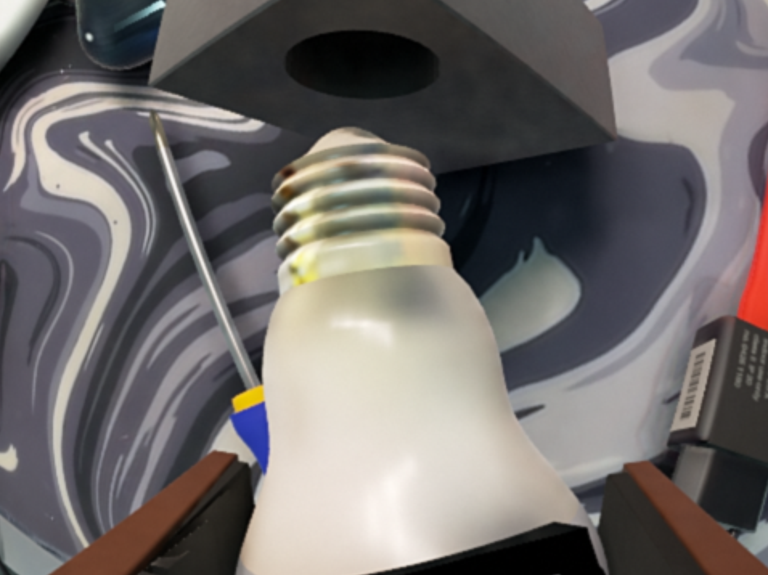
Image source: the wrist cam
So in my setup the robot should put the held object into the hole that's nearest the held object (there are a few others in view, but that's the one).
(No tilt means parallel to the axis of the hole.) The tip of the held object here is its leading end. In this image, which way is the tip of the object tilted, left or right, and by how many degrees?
Left, 10 degrees
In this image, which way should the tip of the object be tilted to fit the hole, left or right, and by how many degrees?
Right, 10 degrees
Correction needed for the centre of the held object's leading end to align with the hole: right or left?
right
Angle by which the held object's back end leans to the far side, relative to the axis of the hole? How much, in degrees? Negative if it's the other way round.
-9
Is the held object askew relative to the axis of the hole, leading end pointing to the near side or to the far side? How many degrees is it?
far side, 9 degrees
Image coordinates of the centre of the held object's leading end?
(345, 137)
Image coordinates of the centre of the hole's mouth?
(362, 69)
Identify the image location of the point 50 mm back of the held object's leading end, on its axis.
(395, 456)
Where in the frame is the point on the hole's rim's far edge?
(360, 98)
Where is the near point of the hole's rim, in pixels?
(365, 30)
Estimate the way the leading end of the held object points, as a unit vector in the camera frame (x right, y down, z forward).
[-0.16, -0.91, 0.37]
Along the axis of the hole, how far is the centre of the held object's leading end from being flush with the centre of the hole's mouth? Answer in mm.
12.4 mm
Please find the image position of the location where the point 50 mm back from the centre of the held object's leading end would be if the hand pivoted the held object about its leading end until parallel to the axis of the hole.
(335, 449)
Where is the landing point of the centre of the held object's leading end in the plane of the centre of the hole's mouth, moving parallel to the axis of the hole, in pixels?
(348, 68)
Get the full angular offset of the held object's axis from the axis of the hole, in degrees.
13 degrees
